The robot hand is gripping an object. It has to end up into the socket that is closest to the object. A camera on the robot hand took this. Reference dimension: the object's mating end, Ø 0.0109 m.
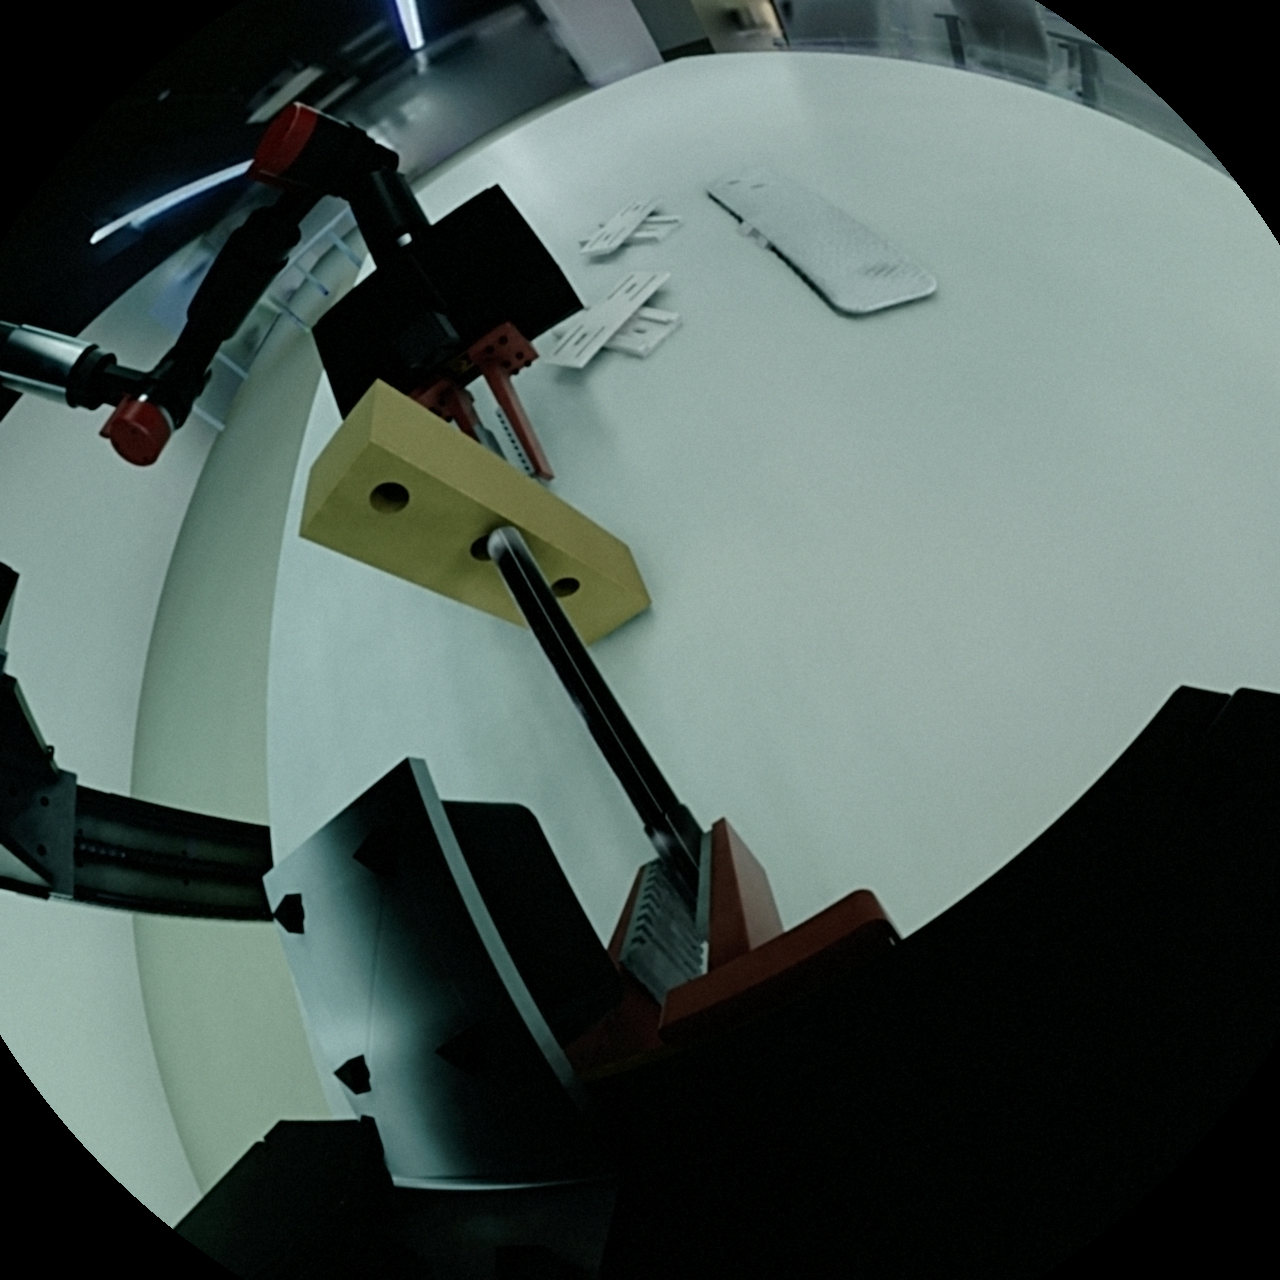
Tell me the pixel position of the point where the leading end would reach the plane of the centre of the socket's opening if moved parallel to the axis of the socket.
[498, 528]
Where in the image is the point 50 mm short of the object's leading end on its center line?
[573, 665]
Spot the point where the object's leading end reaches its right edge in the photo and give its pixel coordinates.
[515, 530]
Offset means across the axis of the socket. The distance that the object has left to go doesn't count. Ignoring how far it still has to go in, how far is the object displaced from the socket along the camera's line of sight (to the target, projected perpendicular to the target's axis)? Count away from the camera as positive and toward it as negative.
-8 mm
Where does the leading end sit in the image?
[500, 536]
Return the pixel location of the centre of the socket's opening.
[487, 548]
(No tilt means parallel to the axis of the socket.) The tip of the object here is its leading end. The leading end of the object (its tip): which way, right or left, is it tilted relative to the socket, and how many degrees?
Left, 13.1°
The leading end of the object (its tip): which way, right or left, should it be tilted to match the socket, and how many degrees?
Right, 13.1°
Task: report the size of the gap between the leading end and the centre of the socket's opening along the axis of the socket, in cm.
0.4 cm
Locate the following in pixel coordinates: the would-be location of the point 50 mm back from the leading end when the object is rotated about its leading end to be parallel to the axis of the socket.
[532, 674]
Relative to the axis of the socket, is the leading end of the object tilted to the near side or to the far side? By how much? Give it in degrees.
Near side, 4.1°
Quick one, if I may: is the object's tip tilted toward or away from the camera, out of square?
Toward
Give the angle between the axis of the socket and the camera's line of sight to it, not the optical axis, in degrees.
47.1°
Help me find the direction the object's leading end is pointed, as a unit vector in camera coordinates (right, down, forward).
[-0.51, -0.78, 0.35]
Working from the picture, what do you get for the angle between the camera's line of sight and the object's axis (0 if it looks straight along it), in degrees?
51.6°
